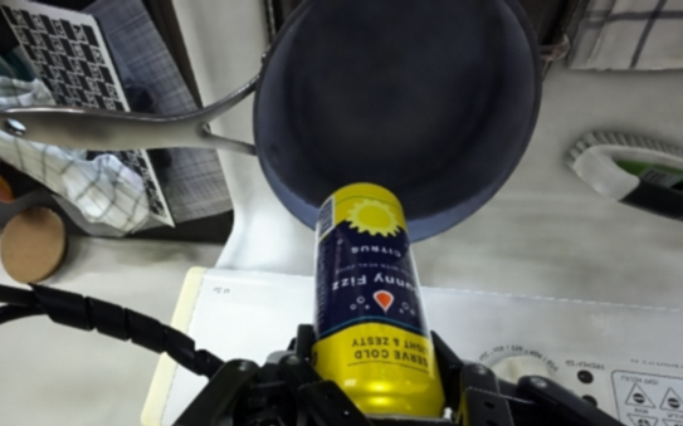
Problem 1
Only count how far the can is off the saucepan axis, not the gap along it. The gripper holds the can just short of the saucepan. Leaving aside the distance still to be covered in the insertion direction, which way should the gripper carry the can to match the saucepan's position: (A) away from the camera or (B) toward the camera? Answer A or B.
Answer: B
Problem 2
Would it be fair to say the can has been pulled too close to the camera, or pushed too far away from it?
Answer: pushed
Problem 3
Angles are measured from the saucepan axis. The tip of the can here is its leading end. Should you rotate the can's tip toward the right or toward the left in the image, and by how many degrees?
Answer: Toward the right, 8°
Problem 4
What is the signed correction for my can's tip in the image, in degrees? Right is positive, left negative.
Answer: 8°
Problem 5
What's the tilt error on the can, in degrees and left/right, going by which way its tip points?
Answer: 8° left
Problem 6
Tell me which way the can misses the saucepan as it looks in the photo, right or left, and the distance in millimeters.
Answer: Left, 8.5 millimeters
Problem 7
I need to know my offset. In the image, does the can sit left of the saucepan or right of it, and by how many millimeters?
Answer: Left of it, 8.5 mm
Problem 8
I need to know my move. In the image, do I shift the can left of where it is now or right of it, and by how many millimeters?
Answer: Right of it, 8.5 mm
